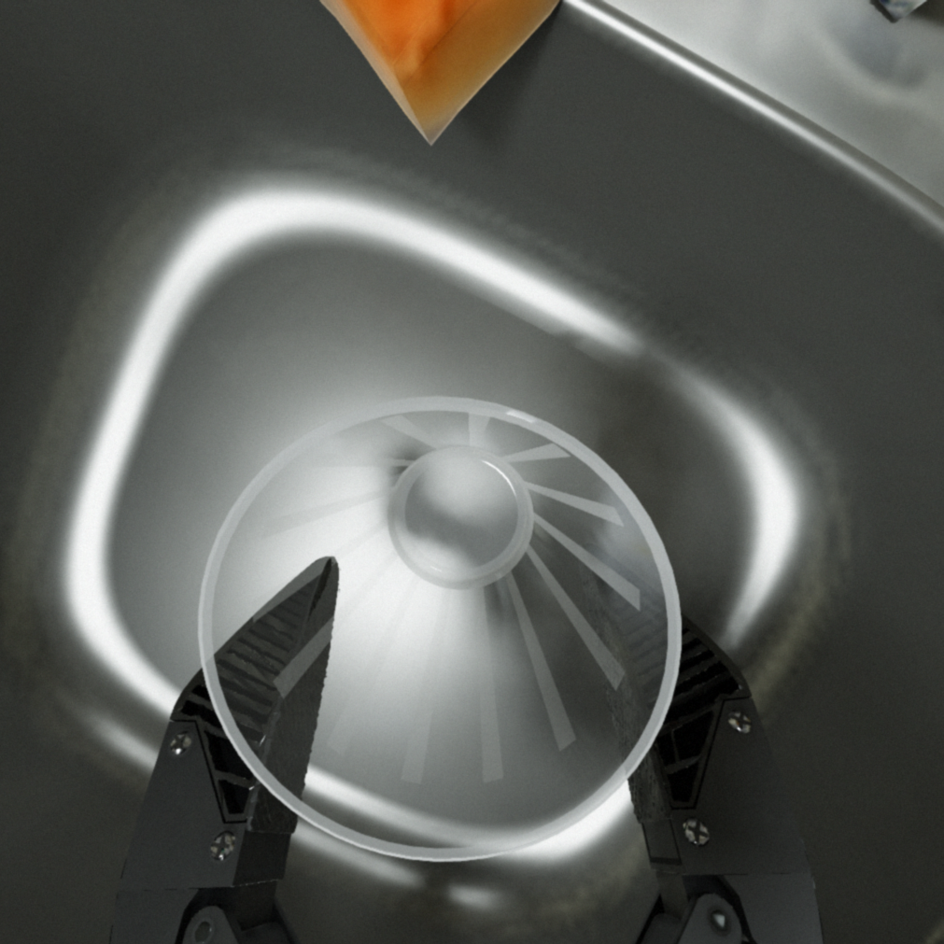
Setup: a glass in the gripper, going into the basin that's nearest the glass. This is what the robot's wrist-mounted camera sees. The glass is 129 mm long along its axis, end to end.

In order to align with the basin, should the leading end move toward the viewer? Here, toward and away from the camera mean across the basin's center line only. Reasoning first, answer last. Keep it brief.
Leading end at (461, 513), basin at (409, 570)
Gap along the axis ≈ 5.6 mm
Pushed straight in, it lands at (461, 511)
Its miss has a component of 72.2 px toward the viewer
Scale that way ≈ 1.96 px/mm
Offset = 72.2 / 1.96 = 36.8 mm
So: No
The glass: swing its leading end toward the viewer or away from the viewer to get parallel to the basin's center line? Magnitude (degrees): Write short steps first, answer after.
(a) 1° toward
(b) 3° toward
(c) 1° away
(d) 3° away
Leading end at (461, 513)
50 mm back along its center line: (456, 539)
If it were straight, that would be at (456, 548)
The difference has a component of 8.1 px toward the viewer
At about 2.67 px/mm, that's 8.1 / 2.67 = 3.0 mm
Its rear end leans asin(3.0 / 50) = 3° that way, so its leading end points away from the viewer
So: b
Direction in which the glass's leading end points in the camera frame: [0.03, -0.10, 0.99]
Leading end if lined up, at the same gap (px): (407, 574)
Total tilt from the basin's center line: 4°
